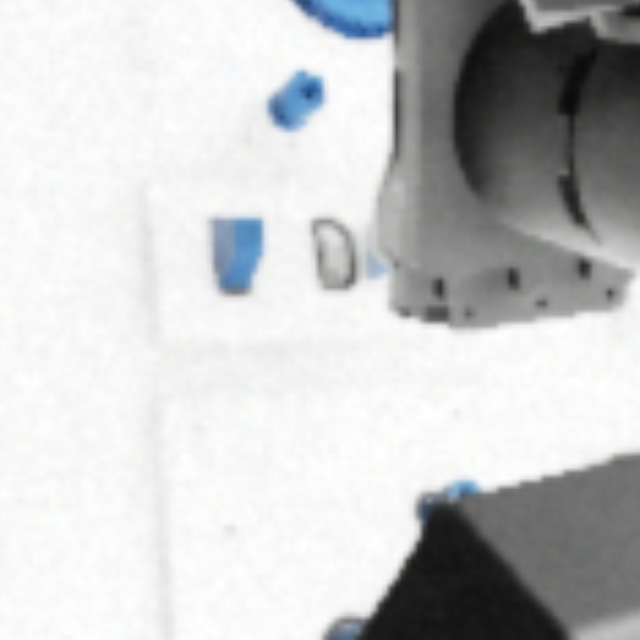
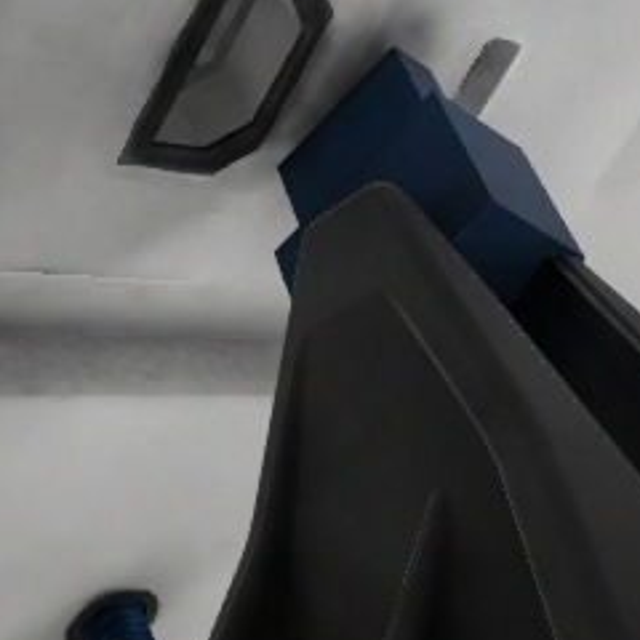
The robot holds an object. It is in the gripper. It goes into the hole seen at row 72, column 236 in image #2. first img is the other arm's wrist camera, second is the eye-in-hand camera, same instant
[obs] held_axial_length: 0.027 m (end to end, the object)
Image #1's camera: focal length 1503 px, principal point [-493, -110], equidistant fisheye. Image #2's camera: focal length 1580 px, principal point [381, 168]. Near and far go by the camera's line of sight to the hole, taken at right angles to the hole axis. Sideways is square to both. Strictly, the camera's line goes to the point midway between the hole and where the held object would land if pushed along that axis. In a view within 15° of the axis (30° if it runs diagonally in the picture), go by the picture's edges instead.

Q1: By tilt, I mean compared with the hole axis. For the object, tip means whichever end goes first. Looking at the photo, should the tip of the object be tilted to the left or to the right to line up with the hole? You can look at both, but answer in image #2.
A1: To the left.
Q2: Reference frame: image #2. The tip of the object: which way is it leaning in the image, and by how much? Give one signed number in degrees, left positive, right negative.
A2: -7.3°
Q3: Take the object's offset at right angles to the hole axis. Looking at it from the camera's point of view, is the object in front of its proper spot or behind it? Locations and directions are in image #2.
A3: behind
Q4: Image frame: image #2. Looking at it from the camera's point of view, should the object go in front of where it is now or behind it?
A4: front
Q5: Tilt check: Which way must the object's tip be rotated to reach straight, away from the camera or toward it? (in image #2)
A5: The tip must be rotated 9.8° toward the camera.
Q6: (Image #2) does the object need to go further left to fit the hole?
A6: yes
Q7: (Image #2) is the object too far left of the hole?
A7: no
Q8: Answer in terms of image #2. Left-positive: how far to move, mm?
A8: 6.8 mm
